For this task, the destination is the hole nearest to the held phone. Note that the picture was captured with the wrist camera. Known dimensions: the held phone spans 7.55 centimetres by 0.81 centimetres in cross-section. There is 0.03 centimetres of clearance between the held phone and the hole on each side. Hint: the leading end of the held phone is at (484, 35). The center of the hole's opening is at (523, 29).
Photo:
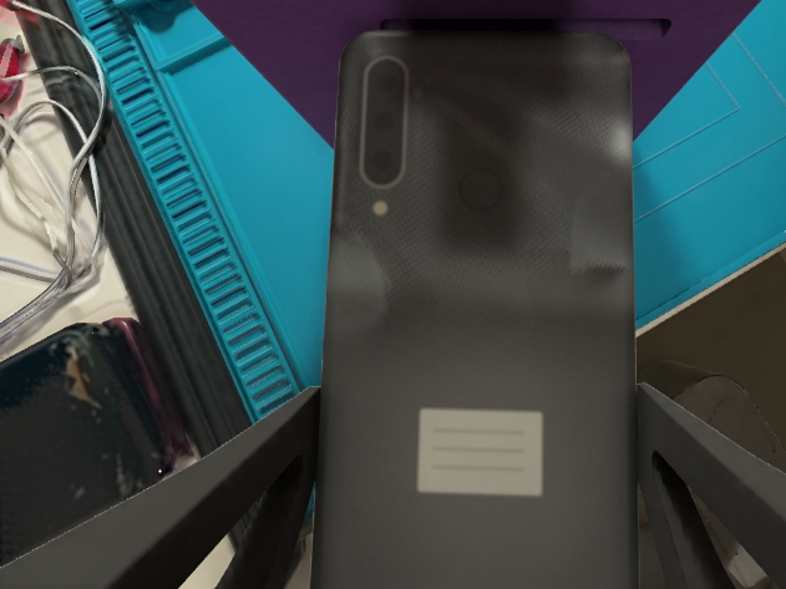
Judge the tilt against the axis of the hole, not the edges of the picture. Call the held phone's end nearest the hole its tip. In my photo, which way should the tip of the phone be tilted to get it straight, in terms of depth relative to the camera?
Away from the camera

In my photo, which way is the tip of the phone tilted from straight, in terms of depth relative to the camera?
Toward the camera

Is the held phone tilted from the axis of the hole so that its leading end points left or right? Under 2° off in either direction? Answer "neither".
neither

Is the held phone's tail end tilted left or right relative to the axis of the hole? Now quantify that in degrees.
0.8° left
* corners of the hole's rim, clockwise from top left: (376, 18), (676, 18), (662, 39), (384, 39)
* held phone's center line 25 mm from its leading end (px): (482, 126)
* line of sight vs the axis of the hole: 55.2°
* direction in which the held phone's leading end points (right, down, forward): [0.02, -0.99, 0.11]
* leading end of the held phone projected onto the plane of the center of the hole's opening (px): (484, 29)
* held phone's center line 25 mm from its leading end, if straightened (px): (483, 124)
